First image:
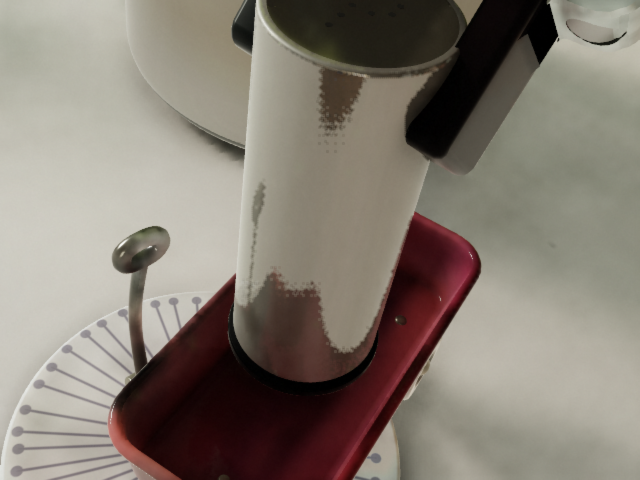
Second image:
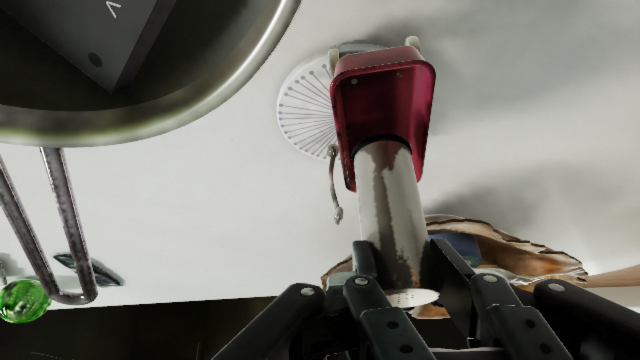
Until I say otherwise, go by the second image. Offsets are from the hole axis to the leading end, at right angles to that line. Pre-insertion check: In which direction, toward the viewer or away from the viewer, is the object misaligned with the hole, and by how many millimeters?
Away from the viewer, 5.8 mm
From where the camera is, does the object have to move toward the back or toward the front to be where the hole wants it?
front
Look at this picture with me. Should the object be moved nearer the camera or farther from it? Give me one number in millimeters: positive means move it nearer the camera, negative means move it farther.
+5.8 mm
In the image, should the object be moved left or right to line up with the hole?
Right
